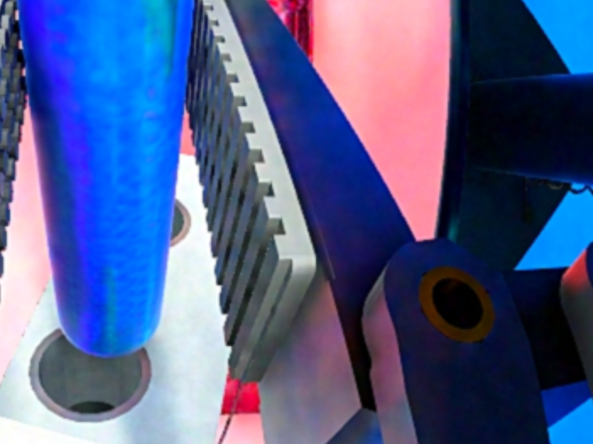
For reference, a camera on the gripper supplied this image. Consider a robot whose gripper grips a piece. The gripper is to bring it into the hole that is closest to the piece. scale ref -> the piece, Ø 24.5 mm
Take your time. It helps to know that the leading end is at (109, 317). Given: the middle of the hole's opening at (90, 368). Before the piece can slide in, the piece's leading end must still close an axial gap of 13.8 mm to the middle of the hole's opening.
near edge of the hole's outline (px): (90, 414)
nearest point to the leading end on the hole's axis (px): (88, 336)
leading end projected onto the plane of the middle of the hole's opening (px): (109, 349)
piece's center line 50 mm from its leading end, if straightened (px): (111, 142)
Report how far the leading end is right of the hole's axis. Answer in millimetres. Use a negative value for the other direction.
+5.0
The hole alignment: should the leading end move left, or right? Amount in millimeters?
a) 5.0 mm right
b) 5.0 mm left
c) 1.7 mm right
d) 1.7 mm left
b
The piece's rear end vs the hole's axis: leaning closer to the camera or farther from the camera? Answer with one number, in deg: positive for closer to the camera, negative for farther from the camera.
+6
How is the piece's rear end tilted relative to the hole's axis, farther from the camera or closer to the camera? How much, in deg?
closer, 6°
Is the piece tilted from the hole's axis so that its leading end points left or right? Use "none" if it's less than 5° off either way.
none
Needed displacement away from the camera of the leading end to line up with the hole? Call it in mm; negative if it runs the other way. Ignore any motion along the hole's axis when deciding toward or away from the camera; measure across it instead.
-5.9
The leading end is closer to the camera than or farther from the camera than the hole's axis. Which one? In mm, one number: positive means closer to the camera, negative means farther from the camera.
-5.9
